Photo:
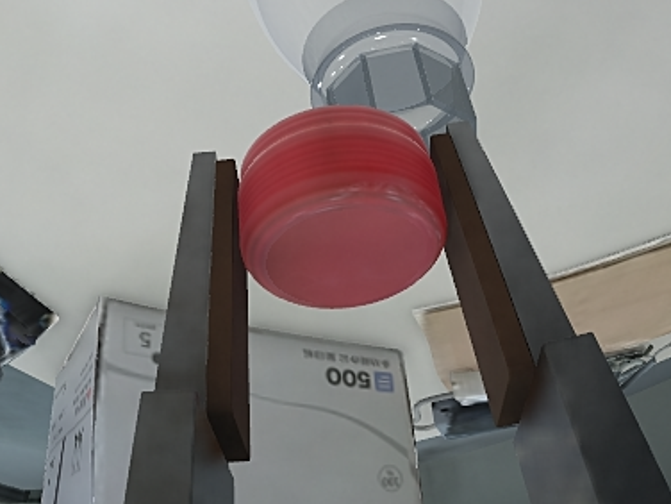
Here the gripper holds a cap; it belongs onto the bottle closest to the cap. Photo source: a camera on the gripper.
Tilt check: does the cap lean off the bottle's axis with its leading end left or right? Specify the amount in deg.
Left, 1°
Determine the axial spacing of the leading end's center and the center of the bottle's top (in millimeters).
5.1 mm
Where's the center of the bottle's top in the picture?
(408, 151)
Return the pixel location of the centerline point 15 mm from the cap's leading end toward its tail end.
(345, 244)
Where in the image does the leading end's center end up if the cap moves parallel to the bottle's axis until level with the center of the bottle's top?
(332, 152)
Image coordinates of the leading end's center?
(335, 174)
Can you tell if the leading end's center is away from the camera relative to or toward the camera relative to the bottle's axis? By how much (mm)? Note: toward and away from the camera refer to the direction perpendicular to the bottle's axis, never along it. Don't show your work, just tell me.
Toward, 3.7 mm
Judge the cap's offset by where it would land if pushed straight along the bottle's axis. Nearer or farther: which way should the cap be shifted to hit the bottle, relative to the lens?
Farther
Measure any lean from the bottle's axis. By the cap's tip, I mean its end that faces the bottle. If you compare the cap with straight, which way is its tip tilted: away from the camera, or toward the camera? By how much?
Away from the camera, 6 degrees
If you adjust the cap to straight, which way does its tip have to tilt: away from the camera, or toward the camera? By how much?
Toward the camera, 6 degrees
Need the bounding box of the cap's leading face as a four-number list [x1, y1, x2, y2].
[240, 102, 428, 234]
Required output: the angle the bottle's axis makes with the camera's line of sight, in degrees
51°
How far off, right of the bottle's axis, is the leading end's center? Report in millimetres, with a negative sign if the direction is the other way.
-13.0
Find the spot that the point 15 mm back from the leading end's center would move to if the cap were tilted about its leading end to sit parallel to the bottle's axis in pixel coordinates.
(344, 249)
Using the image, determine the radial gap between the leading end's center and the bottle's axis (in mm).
13.5 mm
